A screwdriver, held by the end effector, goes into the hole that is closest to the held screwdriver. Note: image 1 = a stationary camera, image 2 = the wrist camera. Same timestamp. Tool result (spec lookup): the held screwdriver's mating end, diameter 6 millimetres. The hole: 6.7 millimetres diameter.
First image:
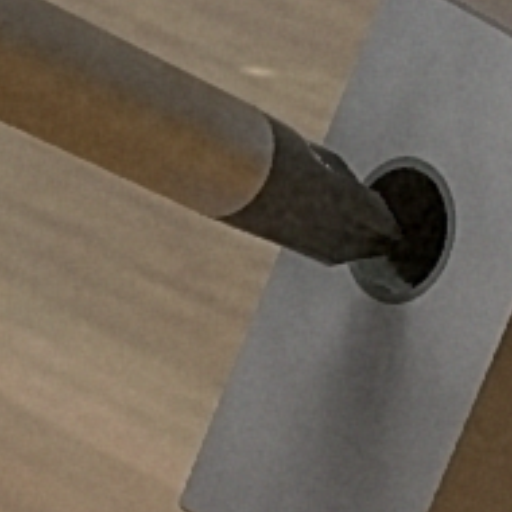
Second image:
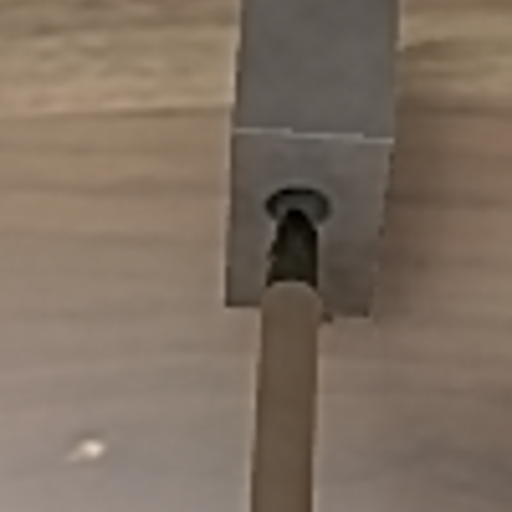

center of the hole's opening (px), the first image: (399, 230)
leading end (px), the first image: (389, 238)
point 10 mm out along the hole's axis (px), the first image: (269, 205)
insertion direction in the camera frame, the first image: [0.65, 0.02, 0.76]
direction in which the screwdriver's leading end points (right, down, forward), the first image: [0.57, 0.17, 0.80]
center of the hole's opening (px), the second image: (297, 206)
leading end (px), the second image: (295, 211)
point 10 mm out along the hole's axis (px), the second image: (293, 280)
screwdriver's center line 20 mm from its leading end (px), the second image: (288, 342)
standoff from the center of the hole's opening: 0.02 cm
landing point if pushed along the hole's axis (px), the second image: (295, 210)
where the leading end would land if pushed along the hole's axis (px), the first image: (392, 238)

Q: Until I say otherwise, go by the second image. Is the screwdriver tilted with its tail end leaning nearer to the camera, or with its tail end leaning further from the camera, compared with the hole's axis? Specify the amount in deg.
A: nearer, 10 deg

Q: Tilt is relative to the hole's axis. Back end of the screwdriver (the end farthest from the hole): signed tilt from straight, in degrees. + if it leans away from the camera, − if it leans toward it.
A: -10°

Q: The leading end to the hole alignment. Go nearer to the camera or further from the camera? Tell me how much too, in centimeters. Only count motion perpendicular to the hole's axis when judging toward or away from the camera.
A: nearer, 0.06 cm

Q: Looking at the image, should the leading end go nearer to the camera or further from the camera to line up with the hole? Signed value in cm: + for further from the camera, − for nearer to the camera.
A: -0.06

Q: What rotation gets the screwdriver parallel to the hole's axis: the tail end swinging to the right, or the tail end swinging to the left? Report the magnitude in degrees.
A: 0 deg

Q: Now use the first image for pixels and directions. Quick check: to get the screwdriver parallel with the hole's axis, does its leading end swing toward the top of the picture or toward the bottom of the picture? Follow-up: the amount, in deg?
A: up, 9 deg

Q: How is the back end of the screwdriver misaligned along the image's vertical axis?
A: Tilted up
